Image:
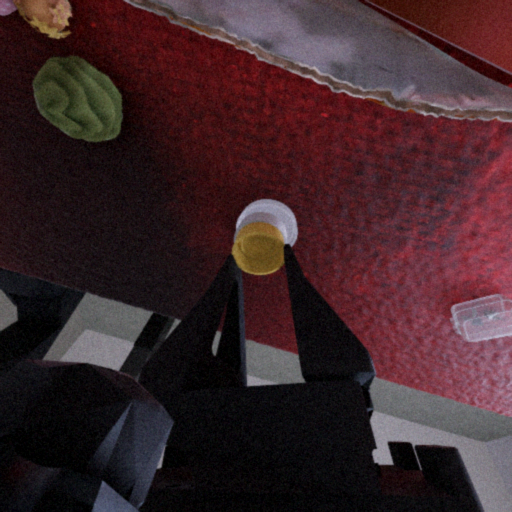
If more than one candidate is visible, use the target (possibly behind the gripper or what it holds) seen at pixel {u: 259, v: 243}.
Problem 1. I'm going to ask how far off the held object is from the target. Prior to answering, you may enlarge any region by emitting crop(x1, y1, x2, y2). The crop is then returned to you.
crop(190, 190, 300, 300)
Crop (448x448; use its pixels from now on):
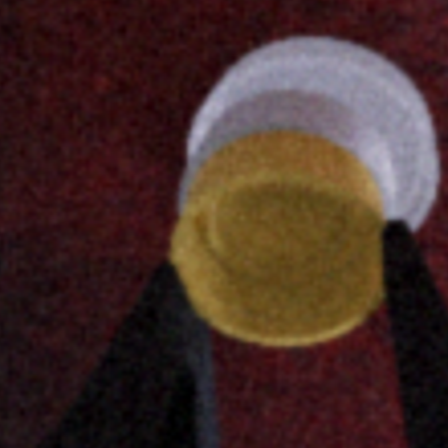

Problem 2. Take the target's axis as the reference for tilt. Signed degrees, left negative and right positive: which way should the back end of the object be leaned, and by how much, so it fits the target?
-6°

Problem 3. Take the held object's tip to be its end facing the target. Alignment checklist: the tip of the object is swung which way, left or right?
left

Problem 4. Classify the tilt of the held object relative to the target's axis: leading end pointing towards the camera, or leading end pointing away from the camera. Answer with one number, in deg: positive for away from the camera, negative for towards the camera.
0

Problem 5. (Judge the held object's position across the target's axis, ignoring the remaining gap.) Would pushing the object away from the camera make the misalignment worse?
No

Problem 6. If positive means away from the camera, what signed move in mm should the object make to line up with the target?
+5.0 mm
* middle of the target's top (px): (284,219)
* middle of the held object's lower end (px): (284,211)
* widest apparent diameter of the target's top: 218 px
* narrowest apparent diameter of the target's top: 176 px
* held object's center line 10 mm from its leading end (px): (282,252)
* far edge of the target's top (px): (264,299)
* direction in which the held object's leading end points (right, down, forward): [0.05, -0.64, 0.77]
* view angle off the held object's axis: 36°
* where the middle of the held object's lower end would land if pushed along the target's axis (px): (289,193)
